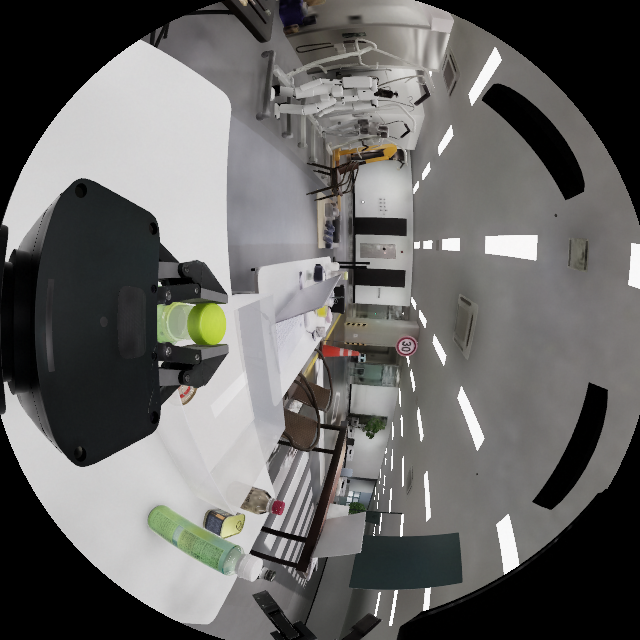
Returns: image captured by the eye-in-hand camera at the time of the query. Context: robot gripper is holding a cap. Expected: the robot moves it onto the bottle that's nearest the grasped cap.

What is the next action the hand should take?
Swing the cap's back end 4° toward the bottom of the picture and 3° to the far side, pivoting on its leading end. Shift the cap 0.19 cm to the near side. Then slide it straight on.
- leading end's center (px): (202, 324)
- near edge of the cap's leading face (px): (187, 322)
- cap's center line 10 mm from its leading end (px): (212, 324)
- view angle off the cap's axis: 45°
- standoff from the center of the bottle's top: 1.12 cm
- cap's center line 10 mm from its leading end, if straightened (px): (212, 325)
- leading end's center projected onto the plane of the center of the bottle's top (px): (191, 323)
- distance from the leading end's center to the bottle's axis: 0.19 cm
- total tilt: 5°
